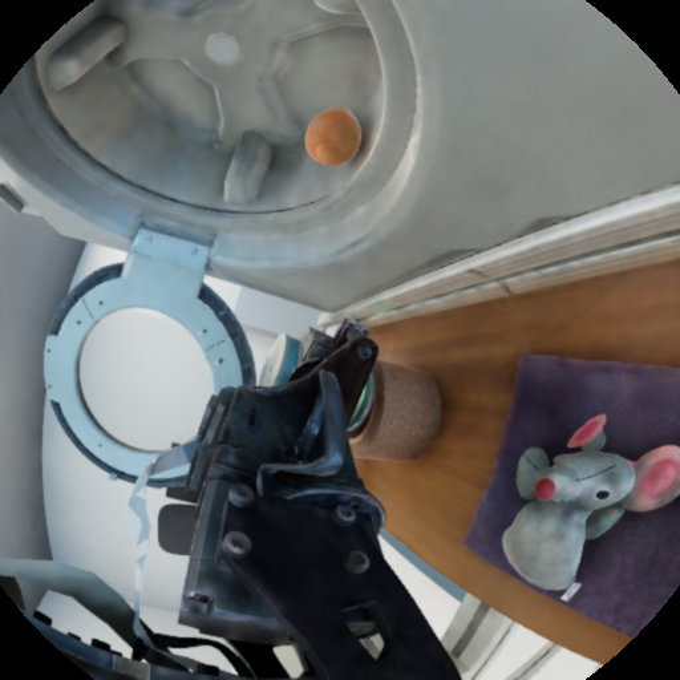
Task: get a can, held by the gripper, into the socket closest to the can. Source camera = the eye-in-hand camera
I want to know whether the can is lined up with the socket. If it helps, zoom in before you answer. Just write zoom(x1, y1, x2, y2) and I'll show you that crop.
zoom(270, 310, 470, 510)
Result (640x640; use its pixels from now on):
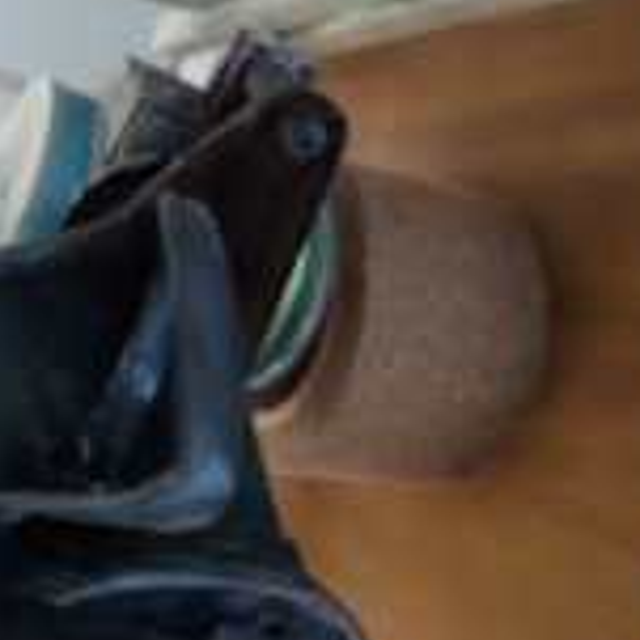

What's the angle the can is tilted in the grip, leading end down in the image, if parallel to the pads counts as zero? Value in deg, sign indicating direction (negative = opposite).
0

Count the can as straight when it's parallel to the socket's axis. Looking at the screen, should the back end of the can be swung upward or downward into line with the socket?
downward

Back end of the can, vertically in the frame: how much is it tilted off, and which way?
5°, up

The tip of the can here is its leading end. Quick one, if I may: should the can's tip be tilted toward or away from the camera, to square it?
Toward

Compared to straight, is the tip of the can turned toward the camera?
No

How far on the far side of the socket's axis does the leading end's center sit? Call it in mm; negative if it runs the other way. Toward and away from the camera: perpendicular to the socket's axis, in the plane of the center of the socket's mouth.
-8.4

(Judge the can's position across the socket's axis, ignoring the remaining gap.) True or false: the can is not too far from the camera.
True
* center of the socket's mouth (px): (274, 307)
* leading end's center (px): (271, 282)
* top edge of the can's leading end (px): (301, 180)
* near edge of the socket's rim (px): (327, 318)
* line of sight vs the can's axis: 60°
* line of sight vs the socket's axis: 63°
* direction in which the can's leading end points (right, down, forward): [0.85, 0.36, 0.39]
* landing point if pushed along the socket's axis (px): (297, 288)
